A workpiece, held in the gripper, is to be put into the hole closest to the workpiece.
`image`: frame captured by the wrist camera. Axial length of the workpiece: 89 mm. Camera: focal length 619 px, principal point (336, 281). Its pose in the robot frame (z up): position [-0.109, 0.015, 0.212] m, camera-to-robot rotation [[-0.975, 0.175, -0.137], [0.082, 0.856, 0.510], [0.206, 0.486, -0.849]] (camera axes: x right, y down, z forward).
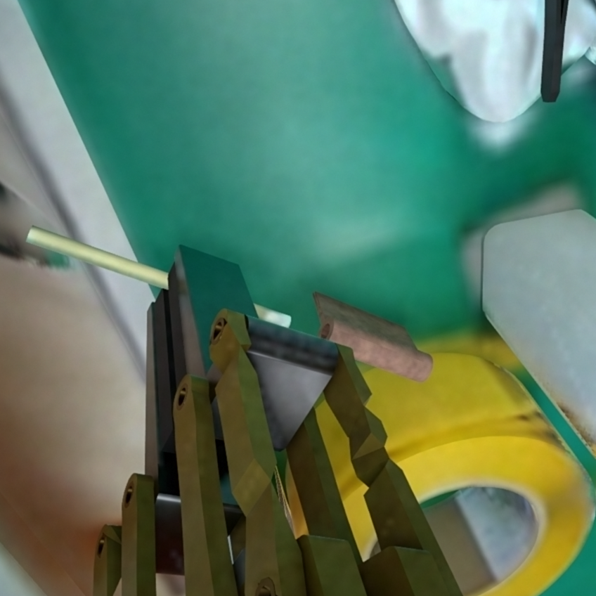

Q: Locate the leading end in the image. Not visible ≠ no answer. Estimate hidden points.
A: (287, 323)

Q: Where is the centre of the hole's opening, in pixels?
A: (325, 331)

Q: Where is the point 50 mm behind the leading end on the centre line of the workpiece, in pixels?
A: (152, 276)

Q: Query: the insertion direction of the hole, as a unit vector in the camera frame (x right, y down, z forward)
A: [0.84, 0.35, 0.41]

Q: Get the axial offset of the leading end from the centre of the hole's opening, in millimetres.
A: 14.1 mm

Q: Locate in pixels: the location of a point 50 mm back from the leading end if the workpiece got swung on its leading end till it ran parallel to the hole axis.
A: (153, 273)

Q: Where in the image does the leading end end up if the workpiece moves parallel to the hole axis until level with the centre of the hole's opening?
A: (320, 335)

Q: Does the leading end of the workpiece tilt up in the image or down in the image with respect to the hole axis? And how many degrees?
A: up, 1°

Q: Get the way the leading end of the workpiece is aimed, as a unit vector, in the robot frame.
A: [-0.83, 0.56, -0.01]

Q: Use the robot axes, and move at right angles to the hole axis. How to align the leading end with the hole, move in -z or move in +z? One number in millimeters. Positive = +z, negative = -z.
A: 1.5

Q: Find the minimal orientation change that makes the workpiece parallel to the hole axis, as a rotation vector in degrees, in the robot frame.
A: [0, 0, -1]

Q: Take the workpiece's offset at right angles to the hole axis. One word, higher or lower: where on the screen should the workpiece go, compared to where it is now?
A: higher

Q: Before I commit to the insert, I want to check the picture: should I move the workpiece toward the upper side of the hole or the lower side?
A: Move it toward the upper side in the picture.

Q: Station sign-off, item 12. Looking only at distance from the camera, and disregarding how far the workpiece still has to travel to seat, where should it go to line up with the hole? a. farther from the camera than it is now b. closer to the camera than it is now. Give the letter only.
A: b

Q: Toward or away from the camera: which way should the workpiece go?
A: Toward the camera
